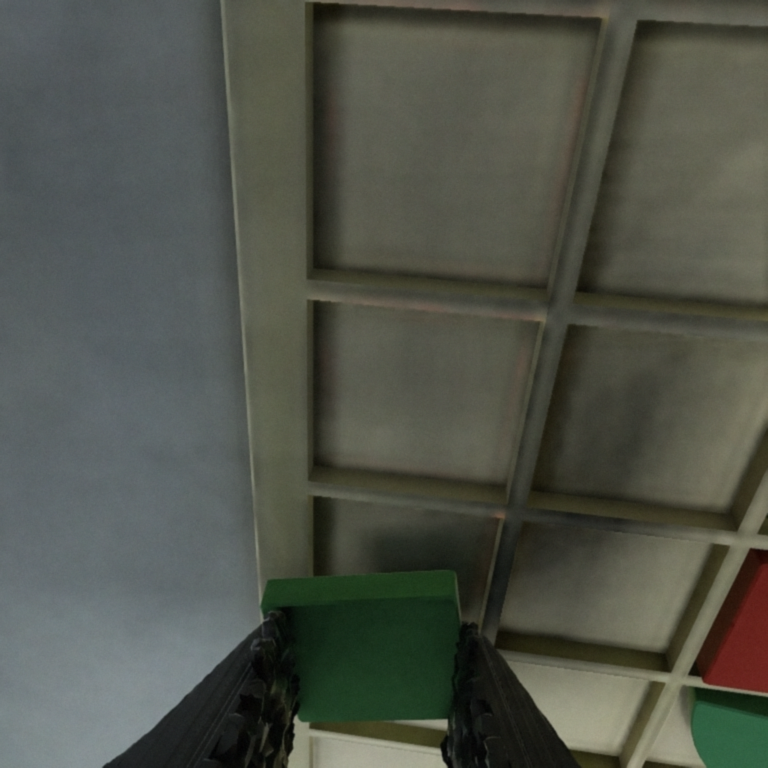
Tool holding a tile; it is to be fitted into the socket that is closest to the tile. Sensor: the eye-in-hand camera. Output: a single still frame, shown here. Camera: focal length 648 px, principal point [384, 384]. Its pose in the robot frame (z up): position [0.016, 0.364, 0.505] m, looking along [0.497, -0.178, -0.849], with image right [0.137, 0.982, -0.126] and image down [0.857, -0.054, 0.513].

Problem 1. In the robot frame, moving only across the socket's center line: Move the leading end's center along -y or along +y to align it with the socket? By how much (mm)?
3 mm +y

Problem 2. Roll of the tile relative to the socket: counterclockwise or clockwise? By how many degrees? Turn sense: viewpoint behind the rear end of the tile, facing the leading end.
11° counterclockwise

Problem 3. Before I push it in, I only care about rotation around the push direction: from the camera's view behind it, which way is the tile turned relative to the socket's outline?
Counterclockwise

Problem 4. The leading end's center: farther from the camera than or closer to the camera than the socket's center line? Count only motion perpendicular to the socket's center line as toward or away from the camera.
farther

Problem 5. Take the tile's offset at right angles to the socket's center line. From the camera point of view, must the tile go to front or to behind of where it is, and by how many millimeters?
To front, 6 mm

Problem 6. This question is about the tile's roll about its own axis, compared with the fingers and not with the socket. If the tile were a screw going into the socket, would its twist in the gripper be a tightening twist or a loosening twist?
It would be a loosening twist of 11 degrees.

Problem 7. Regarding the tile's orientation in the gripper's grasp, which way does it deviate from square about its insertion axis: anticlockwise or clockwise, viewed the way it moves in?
Anticlockwise

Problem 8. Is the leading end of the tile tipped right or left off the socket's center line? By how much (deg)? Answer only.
3° left

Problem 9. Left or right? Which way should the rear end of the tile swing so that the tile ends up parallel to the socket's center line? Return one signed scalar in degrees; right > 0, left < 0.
-3

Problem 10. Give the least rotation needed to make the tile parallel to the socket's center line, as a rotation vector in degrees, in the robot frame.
[3, 0, 0]

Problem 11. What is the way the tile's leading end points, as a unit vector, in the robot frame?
[0.00, -0.06, -1.00]

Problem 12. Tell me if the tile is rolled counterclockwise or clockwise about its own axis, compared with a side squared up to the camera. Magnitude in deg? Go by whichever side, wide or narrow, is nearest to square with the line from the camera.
12° counterclockwise
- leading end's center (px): [373, 636]
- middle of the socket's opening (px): [398, 575]
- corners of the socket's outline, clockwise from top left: [306, 492], [505, 517], [479, 647], [307, 623]
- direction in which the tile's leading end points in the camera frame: [0.07, -0.51, 0.86]
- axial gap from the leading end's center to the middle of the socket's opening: 7 mm
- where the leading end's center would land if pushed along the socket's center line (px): [379, 598]
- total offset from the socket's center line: 6 mm
